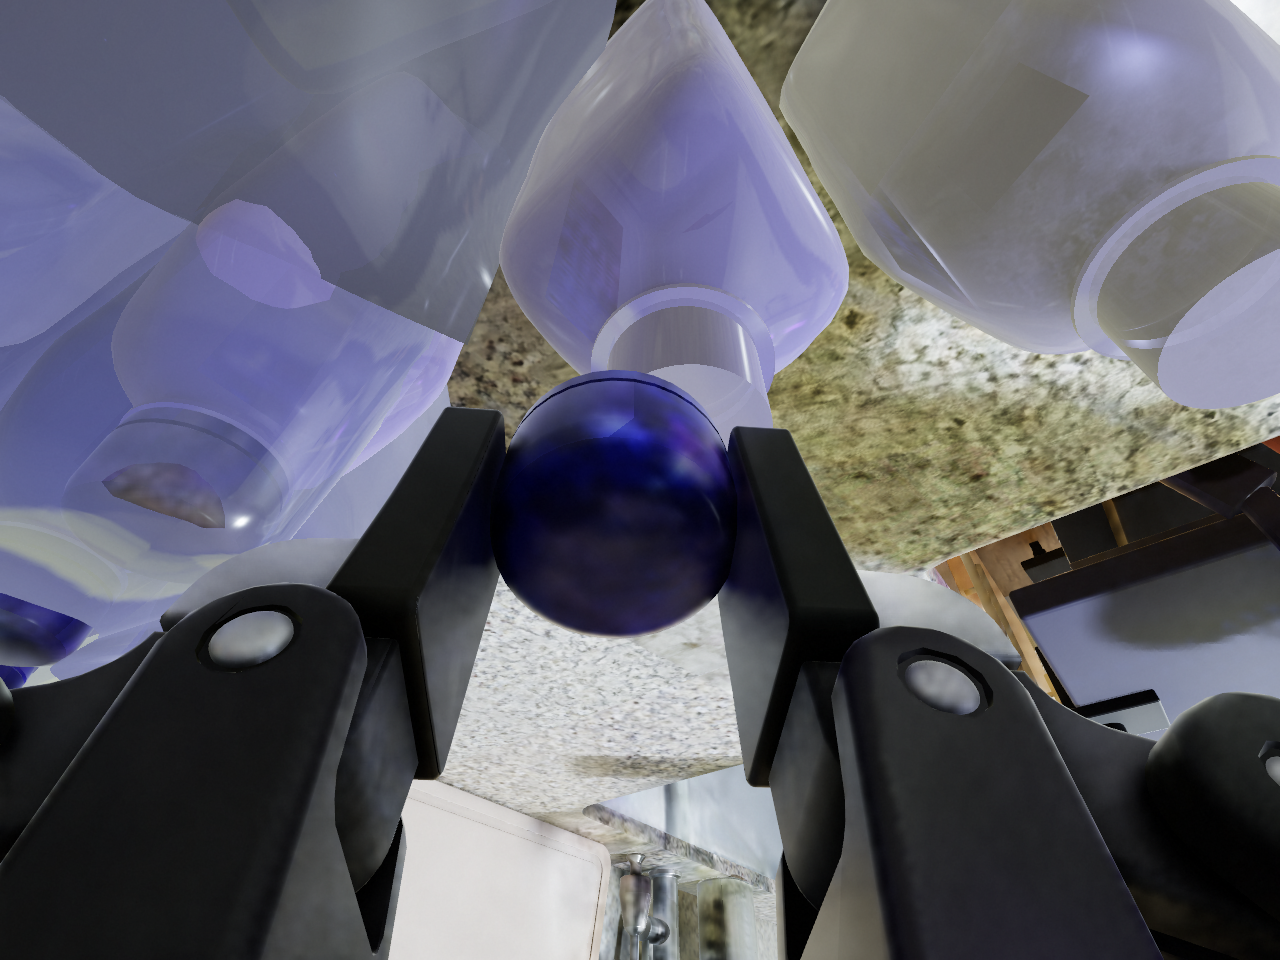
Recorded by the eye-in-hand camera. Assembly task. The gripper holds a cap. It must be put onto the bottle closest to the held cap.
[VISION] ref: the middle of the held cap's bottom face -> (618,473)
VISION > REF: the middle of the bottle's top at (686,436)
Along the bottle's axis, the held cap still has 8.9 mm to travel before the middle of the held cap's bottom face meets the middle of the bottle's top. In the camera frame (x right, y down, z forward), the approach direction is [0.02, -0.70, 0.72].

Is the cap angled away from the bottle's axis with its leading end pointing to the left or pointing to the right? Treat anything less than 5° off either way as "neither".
neither
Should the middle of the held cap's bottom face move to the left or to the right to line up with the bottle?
right
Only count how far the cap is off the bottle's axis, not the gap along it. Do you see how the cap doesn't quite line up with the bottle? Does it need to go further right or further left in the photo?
It needs to go further right.
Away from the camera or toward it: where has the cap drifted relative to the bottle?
Toward it
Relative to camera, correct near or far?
Far
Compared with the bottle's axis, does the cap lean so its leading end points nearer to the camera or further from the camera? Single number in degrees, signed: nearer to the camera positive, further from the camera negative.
-15
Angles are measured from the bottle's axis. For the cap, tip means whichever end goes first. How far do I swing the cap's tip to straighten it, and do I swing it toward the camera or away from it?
15°, toward the camera
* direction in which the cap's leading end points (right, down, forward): [-0.01, -0.49, 0.87]
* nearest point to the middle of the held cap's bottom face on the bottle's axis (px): (689,476)
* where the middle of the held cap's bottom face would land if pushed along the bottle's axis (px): (620,433)
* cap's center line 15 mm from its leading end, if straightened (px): (613,556)
